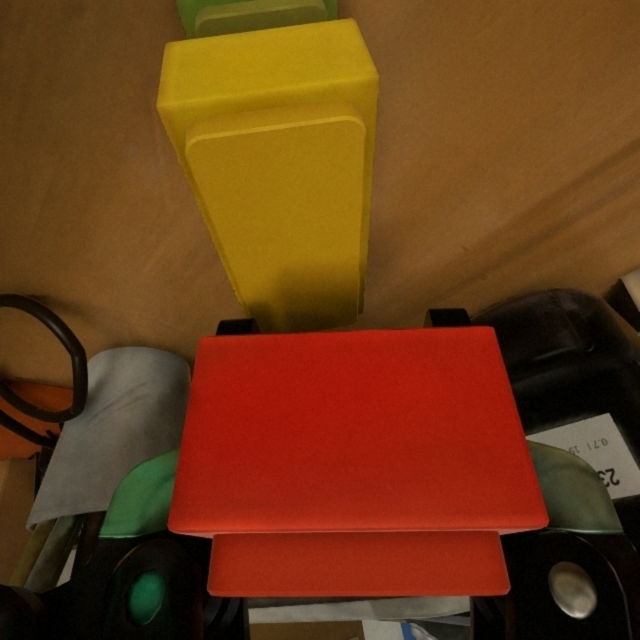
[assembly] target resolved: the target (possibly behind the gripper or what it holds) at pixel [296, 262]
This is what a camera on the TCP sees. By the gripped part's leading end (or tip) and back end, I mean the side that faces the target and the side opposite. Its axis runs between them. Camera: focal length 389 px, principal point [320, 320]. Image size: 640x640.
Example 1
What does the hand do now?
Swing the gripped part's back end 7 degrees to the right, pivoting on its leading end. Shift the gripped part 4.7 mm to the left and 7.1 mm toward the viewer. Then guide it straight on.

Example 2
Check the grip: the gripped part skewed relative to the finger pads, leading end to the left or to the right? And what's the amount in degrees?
1 degree right

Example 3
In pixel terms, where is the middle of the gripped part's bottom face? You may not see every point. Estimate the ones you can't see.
[345, 418]

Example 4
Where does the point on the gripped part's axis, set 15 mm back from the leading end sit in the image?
[349, 513]

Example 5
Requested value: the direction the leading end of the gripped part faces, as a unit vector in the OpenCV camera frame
[-0.01, -0.85, 0.52]

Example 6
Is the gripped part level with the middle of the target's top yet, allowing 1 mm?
no

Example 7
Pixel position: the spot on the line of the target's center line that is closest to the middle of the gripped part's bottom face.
[315, 410]

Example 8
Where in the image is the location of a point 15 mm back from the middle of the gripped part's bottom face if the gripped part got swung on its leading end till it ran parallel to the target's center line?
[361, 512]

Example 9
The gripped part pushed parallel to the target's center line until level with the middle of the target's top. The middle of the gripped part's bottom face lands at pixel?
[321, 279]
